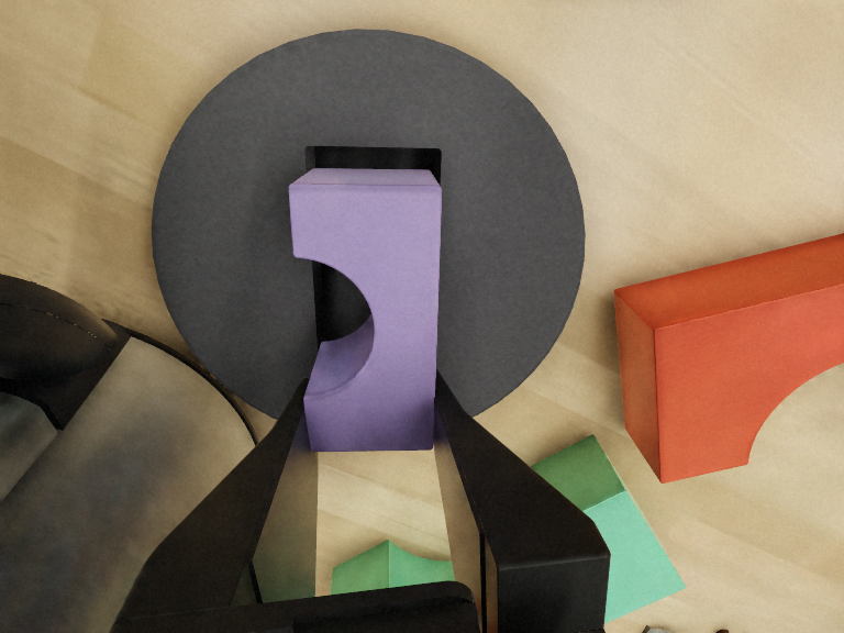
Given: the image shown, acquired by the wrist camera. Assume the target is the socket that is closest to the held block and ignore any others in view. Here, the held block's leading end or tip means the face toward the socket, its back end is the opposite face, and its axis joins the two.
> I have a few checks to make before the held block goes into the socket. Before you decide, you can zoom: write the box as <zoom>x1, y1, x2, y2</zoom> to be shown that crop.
<zoom>170, 80, 610, 520</zoom>
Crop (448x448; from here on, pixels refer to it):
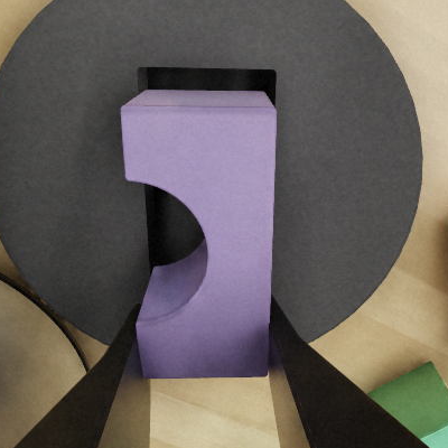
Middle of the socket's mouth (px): (208, 195)
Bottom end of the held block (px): (206, 211)
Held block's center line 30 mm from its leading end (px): (203, 246)
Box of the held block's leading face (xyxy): [143, 89, 266, 314]
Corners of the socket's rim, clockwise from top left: (136, 66), (276, 69), (266, 299), (151, 300)
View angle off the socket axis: 21 degrees
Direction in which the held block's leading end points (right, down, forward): [-0.05, -0.36, 0.93]
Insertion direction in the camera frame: [-0.06, -0.43, 0.90]
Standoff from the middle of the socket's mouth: 4.5 mm
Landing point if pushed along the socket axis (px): (207, 205)
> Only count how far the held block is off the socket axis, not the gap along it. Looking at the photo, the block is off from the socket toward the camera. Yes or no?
No
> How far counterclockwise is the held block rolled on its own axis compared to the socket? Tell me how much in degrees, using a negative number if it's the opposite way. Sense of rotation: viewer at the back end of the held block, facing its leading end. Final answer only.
0
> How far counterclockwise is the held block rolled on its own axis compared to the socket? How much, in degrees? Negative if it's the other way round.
0
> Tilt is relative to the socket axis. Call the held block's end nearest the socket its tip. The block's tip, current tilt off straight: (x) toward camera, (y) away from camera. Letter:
y
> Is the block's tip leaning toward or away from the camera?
It's leaning away from the camera.
